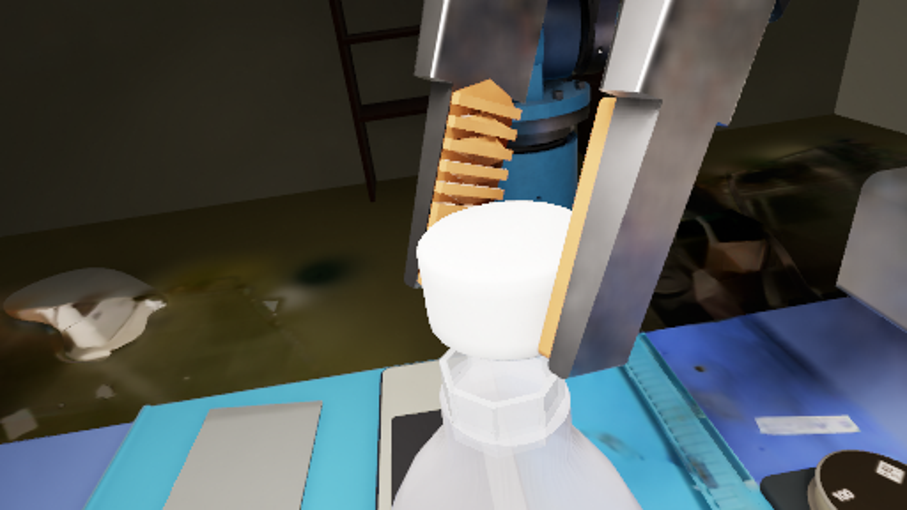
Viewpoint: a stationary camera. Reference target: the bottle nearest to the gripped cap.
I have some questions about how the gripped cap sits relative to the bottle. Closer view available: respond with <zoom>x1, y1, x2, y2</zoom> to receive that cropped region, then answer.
<zoom>350, 170, 690, 510</zoom>
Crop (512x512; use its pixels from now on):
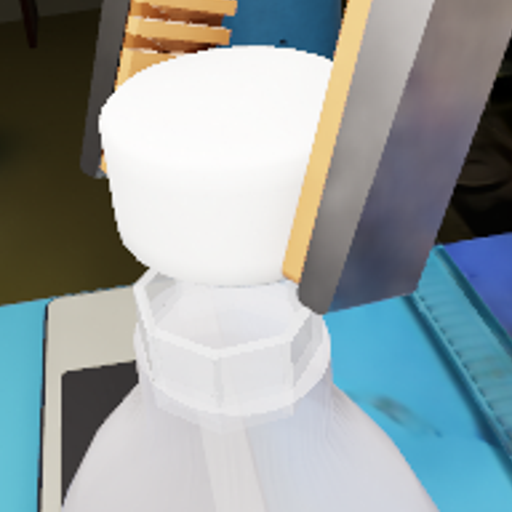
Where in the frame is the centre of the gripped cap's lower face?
(240, 213)
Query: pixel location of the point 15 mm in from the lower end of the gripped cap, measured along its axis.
(230, 103)
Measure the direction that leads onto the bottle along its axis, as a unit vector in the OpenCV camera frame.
[0.12, 0.88, 0.46]
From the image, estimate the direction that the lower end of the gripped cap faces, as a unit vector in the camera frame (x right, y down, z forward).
[0.13, 0.88, 0.46]
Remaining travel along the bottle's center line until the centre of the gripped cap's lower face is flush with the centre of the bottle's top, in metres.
0.0124 m
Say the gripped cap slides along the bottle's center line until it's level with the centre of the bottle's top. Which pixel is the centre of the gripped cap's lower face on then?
(246, 292)
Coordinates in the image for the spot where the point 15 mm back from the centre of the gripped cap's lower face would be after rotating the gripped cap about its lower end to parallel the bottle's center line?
(231, 103)
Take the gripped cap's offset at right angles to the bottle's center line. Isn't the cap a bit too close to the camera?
Yes
